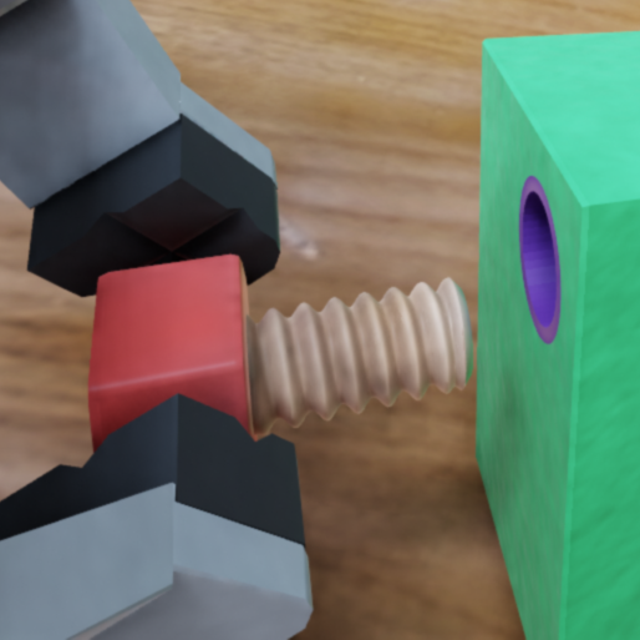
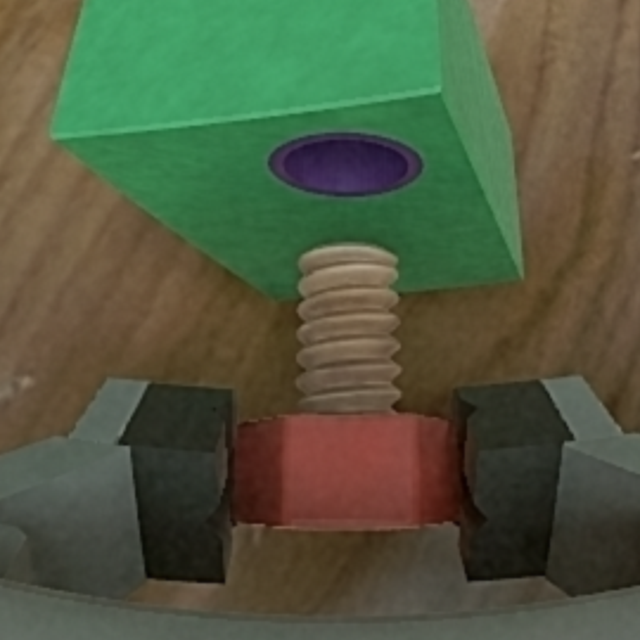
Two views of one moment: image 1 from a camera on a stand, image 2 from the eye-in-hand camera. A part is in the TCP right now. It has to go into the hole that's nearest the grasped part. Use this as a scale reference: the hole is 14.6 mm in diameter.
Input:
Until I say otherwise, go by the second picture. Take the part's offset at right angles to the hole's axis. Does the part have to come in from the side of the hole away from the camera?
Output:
Yes

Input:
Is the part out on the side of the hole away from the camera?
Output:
Yes

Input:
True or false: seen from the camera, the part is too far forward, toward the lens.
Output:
False

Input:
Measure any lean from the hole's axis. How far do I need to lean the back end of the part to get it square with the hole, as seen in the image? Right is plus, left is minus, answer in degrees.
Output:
-2°

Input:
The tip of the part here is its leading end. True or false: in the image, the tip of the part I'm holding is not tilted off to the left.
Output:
False
